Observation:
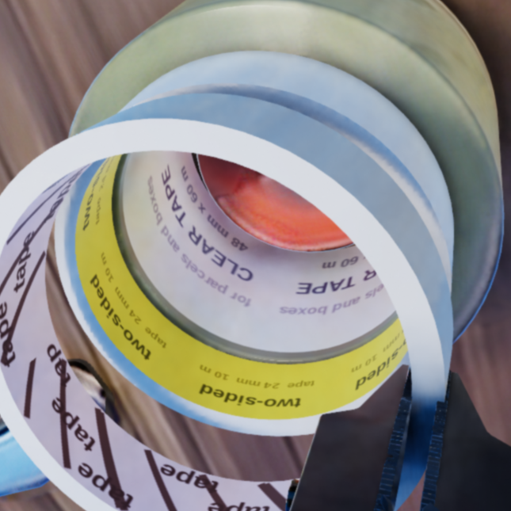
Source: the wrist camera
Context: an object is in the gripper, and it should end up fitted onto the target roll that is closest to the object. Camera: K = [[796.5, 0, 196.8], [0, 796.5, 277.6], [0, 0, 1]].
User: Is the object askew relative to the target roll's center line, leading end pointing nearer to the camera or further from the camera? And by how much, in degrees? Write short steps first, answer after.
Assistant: If it were straight, the object would be seen about 37° from end-on
It's seen about 32° from end-on
Its rear end leans 37 - 32 = 5° nearer to the camera, so its leading end points further from the camera
Answer: Further, 5°

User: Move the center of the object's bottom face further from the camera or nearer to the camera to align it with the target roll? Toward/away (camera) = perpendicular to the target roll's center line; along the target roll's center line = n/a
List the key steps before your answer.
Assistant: Leading end at [219, 317], target roll at [239, 280]
Gap along the axis ≈ 17.5 mm
Pushed straight on, it lands at [239, 276]
Its miss has a component of 3.7 px nearer to the camera
Scale that way ≈ 3.54 px/mm
Offset = 3.7 / 3.54 = 1.0 mm
Answer: Further

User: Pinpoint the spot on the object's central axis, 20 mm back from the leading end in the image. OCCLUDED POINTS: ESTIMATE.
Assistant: [187, 362]

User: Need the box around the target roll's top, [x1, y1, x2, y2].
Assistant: [53, 82, 449, 434]

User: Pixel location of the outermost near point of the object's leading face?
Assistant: [315, 120]

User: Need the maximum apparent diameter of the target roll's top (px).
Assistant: 408 px

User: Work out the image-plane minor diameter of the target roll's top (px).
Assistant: 339 px

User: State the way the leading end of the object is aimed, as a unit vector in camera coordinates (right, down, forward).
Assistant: [0.34, -0.39, 0.86]

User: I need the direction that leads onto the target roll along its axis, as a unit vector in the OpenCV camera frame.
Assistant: [0.28, -0.51, 0.81]

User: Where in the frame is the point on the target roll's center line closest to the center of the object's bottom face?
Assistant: [220, 322]

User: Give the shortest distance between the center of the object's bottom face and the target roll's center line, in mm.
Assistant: 1.2 mm
